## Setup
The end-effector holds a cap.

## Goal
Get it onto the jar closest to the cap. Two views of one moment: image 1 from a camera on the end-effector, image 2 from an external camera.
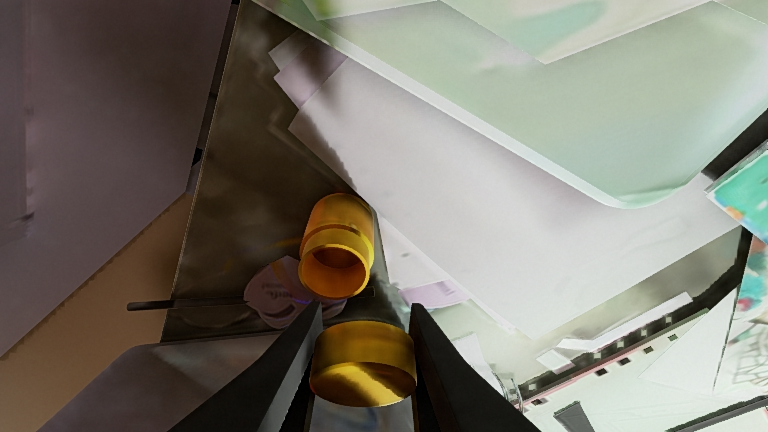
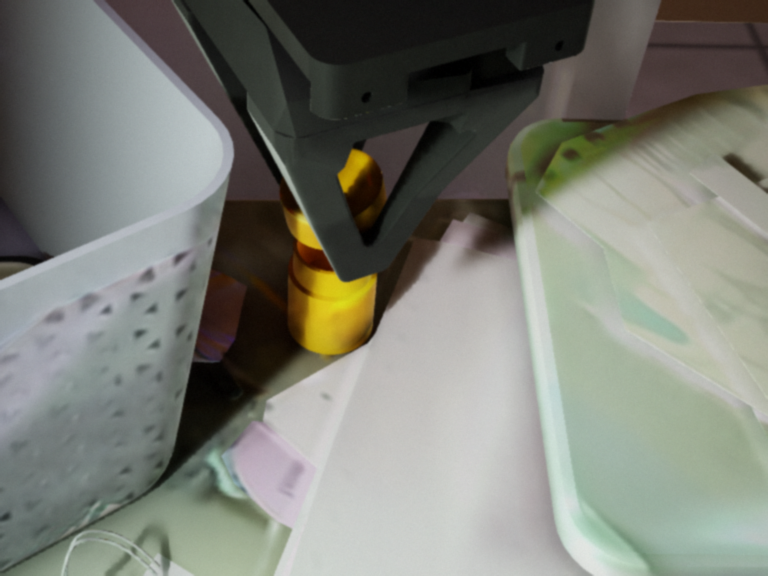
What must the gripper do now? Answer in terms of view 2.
Swing the cap's back end 11° to the right and 5° further from the camera, pivoting on its leading end. Move the cap 13 mm further from the camera. Then slide it straight on.
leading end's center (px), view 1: [364, 347]
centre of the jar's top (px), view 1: [333, 273]
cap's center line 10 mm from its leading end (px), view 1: [363, 383]
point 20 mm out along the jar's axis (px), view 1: [326, 316]
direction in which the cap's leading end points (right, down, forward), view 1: [-0.01, -0.66, 0.75]
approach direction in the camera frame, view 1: [-0.02, -0.49, 0.87]
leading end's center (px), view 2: [336, 210]
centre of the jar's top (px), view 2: [334, 245]
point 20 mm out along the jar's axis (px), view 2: [336, 196]
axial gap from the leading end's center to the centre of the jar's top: 26 mm
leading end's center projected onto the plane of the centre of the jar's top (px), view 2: [333, 275]
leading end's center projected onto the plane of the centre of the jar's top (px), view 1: [366, 286]
